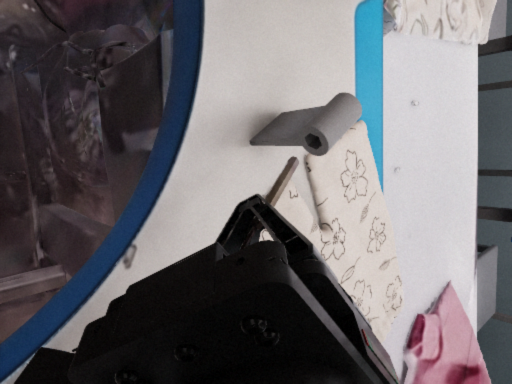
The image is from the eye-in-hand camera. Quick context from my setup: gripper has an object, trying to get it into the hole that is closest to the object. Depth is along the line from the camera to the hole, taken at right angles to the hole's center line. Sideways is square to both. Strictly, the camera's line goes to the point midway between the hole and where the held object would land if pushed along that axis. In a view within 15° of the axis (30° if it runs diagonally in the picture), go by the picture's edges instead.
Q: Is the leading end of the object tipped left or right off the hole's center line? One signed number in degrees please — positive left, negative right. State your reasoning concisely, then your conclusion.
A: Leading end at (294, 159)
50 mm back along its center line: (254, 227)
If it were straight, that would be at (238, 216)
The difference has a component of 19.9 px right
At about 2.0 px/mm, that's 19.9 / 2.0 = 10.0 mm
Its rear end leans asin(10.0 / 50) = 12° that way, so its leading end points left
Final answer: 12
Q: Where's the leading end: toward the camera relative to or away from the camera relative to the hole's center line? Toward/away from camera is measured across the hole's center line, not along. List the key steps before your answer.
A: Leading end at (294, 159), hole at (313, 141)
Gap along the axis ≈ 20.5 mm
Pushed straight in, it lands at (314, 139)
Its miss has a component of 1.9 px toward the camera
Scale that way ≈ 1.13 px/mm
Offset = 1.9 / 1.13 = 1.7 mm
Final answer: Toward
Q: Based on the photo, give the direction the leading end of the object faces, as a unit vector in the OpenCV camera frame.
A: [0.45, -0.73, 0.52]
